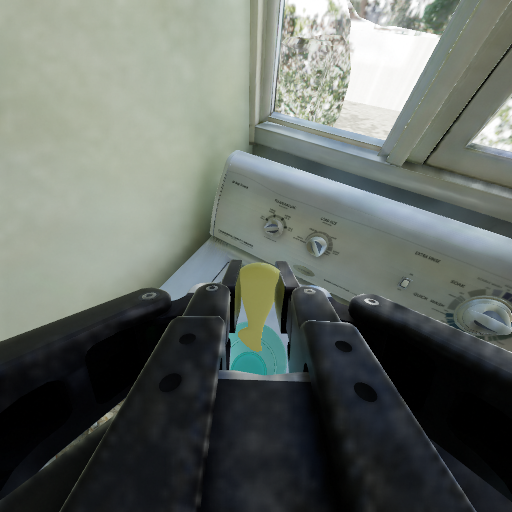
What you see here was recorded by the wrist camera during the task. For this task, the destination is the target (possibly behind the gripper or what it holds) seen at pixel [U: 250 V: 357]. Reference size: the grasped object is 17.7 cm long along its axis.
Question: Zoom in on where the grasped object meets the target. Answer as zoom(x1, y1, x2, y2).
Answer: zoom(180, 260, 320, 400)
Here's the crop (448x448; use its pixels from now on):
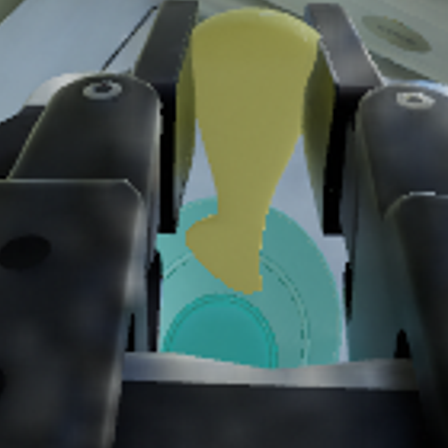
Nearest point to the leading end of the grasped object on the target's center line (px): (226, 309)
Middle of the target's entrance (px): (226, 312)
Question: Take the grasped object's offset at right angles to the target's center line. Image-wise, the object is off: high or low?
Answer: High
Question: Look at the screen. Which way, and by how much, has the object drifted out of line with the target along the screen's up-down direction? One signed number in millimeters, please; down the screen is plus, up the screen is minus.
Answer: -5.7 mm
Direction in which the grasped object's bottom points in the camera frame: [-0.03, 0.61, 0.79]
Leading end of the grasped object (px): (245, 292)
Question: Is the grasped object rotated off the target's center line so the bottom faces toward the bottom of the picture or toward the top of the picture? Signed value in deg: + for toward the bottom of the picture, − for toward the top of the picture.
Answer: 0
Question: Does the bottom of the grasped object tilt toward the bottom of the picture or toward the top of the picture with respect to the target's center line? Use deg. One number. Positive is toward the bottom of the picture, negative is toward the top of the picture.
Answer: 0
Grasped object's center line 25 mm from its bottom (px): (247, 275)
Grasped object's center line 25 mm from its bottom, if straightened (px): (249, 276)
